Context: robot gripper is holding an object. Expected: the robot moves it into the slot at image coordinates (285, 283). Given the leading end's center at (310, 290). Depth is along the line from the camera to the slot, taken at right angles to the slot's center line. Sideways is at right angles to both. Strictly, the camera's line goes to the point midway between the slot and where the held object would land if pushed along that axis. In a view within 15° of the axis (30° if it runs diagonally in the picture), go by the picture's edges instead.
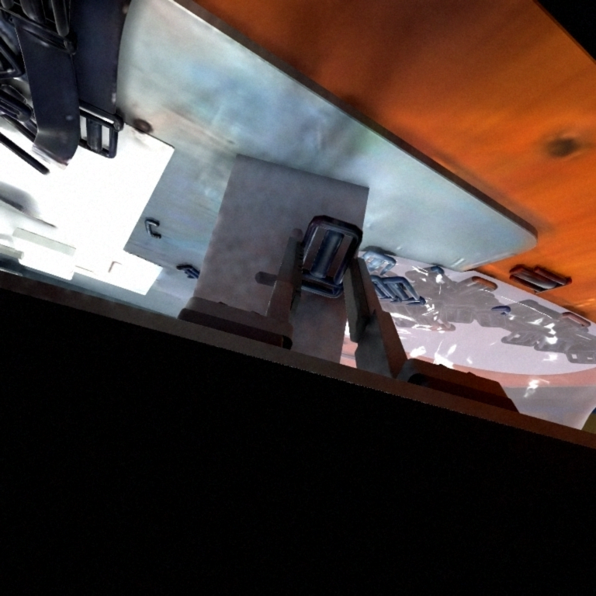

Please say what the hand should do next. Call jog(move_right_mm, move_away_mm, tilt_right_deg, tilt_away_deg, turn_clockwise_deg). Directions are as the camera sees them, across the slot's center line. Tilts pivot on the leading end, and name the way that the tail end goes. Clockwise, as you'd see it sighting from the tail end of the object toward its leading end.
jog(-12.8, -0.2, 1, -25, -2)
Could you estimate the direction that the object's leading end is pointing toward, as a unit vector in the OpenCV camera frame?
[-0.26, 0.65, 0.71]
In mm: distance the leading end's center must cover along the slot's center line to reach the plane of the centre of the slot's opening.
3.6 mm
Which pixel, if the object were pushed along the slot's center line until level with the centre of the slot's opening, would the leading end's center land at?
(309, 292)
